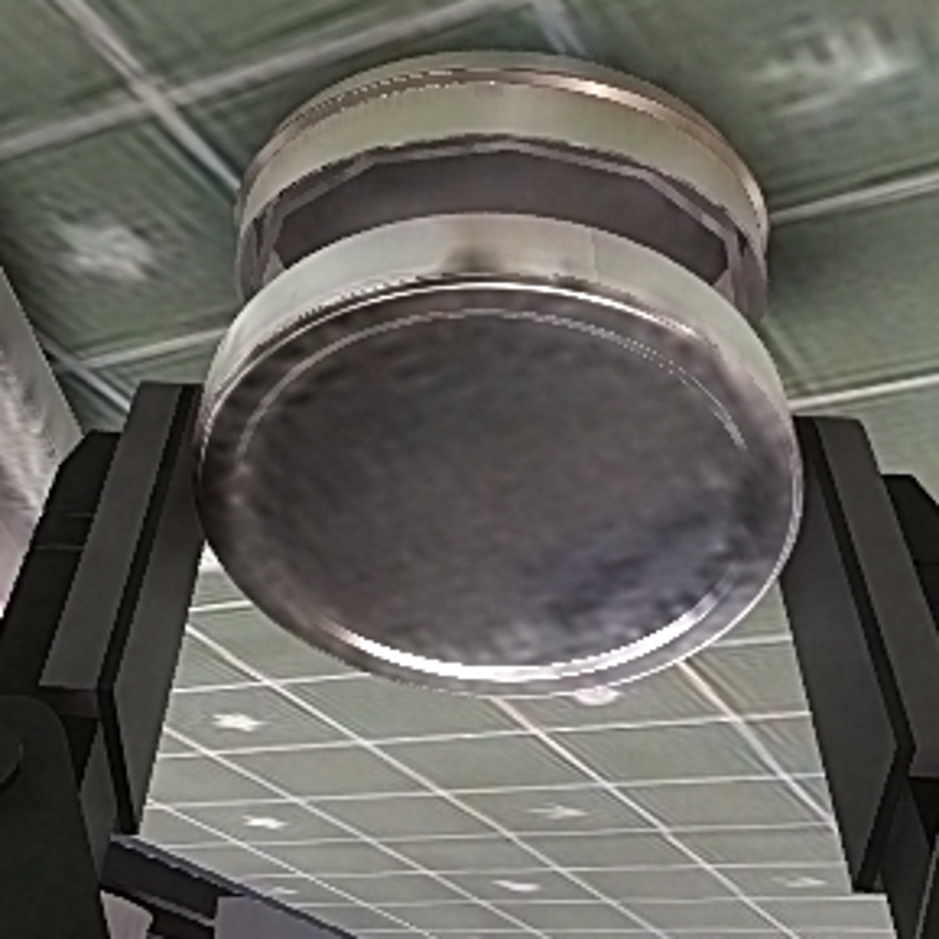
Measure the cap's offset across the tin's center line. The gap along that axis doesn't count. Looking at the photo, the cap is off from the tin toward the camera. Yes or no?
No
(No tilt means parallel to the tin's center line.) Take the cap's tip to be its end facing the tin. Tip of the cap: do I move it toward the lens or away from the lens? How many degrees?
Toward the lens, 16°
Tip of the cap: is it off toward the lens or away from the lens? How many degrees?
Away from the lens, 16°
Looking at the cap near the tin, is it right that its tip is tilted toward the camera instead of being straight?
No
